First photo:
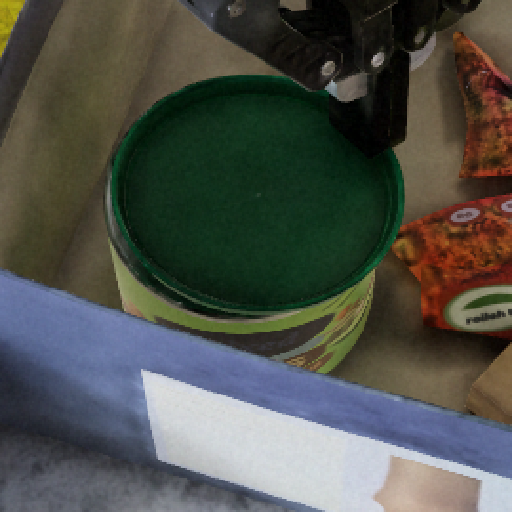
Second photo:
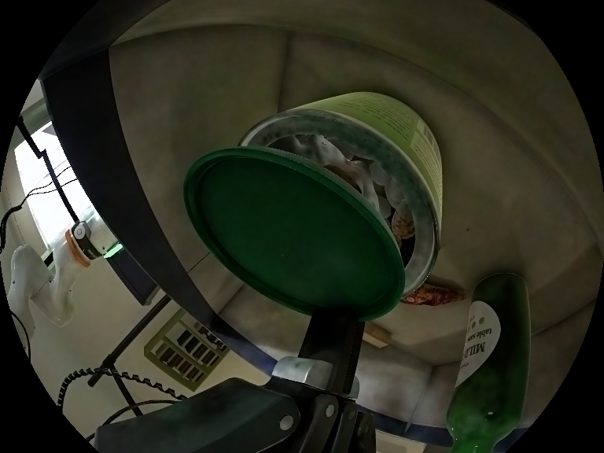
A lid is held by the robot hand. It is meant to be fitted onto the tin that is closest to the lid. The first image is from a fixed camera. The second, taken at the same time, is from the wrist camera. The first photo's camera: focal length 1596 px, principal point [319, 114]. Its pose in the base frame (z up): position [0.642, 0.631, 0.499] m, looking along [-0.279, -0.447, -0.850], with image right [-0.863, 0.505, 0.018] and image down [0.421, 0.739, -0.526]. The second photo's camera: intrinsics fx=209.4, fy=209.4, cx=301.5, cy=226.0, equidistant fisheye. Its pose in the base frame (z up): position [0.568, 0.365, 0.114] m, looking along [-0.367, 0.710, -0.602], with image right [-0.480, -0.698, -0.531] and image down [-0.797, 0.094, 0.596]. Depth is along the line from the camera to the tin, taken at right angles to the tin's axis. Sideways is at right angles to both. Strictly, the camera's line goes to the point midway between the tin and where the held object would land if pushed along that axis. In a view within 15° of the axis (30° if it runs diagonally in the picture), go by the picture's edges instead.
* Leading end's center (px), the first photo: [257, 196]
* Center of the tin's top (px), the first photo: [242, 191]
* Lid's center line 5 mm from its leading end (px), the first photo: [258, 186]
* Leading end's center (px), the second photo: [284, 252]
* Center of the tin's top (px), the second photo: [314, 233]
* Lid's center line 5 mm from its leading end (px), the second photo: [277, 263]
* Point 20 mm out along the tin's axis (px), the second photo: [282, 272]
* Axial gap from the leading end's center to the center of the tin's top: 10 mm
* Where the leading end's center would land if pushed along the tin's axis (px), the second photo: [298, 236]
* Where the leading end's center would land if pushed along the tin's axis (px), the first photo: [258, 212]

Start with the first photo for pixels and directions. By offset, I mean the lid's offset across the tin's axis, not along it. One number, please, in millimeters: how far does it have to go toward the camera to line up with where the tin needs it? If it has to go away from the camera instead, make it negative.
-8 mm

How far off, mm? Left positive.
-5 mm

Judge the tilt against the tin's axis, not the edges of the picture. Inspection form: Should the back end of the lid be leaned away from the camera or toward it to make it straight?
The back end should be leaned 6.9° toward the camera.

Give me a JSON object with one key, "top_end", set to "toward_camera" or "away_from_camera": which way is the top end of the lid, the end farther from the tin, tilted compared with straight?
{"top_end": "away_from_camera"}
